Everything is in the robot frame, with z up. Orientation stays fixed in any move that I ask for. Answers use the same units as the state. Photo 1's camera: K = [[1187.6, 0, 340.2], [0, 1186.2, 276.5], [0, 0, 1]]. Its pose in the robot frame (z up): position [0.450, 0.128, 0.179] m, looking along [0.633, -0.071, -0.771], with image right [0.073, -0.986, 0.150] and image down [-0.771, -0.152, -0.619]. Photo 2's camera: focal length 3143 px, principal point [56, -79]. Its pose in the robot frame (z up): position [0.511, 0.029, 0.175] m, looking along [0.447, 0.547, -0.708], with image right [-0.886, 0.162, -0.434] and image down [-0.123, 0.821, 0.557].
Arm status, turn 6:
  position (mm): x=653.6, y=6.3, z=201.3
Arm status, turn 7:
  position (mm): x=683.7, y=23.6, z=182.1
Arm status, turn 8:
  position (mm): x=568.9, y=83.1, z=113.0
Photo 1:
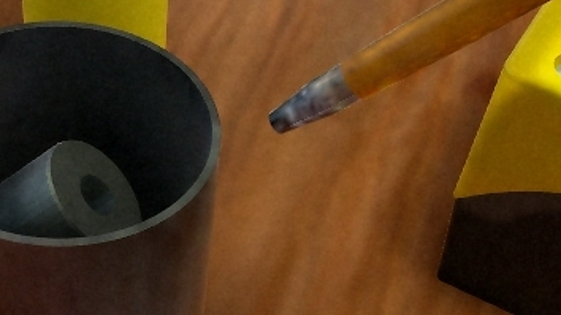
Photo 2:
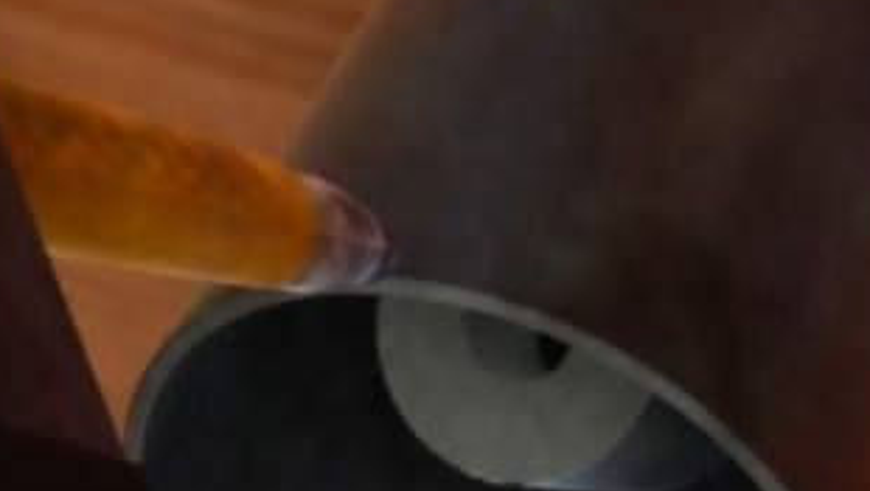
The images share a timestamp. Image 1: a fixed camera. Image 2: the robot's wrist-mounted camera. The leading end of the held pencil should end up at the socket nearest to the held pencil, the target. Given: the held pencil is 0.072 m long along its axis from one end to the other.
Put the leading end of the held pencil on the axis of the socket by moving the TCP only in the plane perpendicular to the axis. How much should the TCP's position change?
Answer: x=5.9, y=2.1, z=1.0
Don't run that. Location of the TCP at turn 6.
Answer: x=653.6, y=6.3, z=201.3
